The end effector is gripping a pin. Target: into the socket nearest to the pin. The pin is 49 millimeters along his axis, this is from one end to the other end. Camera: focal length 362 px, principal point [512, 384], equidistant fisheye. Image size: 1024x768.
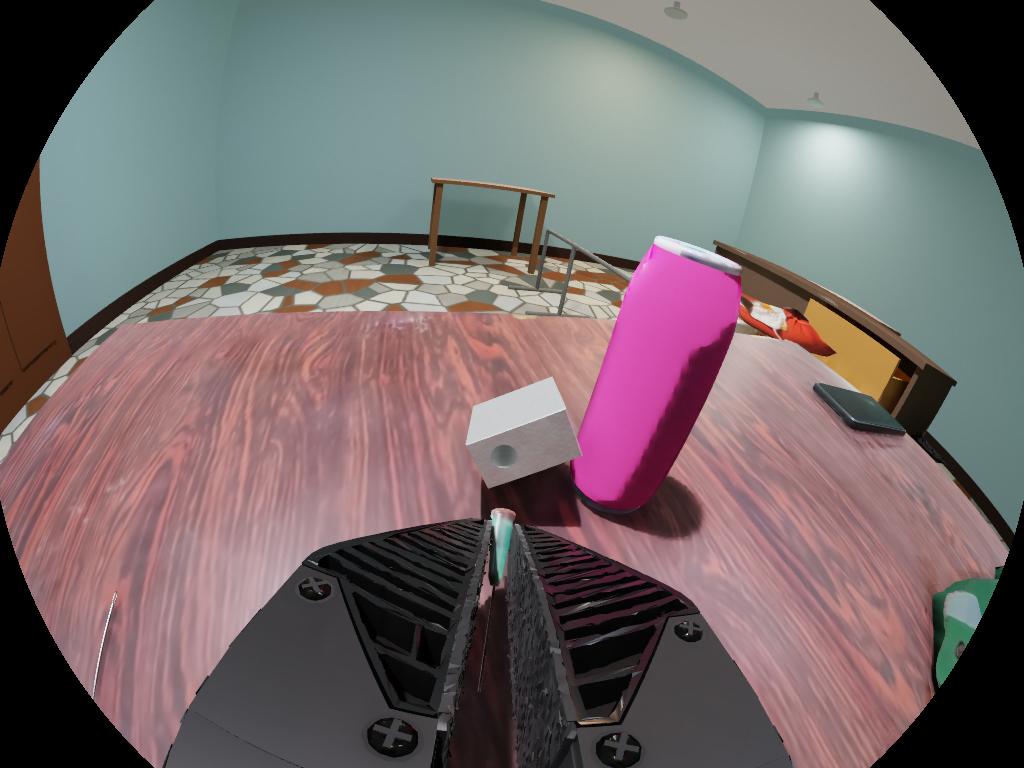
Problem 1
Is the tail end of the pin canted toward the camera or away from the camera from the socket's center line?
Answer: away
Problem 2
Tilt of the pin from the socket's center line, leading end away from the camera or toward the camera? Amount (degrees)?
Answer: 25° toward
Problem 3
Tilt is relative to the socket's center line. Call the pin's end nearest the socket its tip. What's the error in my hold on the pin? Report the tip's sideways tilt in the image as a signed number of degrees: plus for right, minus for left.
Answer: 7°
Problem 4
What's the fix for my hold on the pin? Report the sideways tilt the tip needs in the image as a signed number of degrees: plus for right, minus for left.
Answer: -7°
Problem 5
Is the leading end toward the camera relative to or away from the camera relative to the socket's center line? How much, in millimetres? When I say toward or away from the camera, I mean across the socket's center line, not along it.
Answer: 5.4 mm away
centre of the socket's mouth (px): [504, 456]
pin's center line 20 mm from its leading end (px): [494, 581]
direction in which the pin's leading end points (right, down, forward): [0.10, -0.68, 0.73]
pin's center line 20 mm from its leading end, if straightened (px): [503, 565]
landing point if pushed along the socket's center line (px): [503, 470]
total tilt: 26°
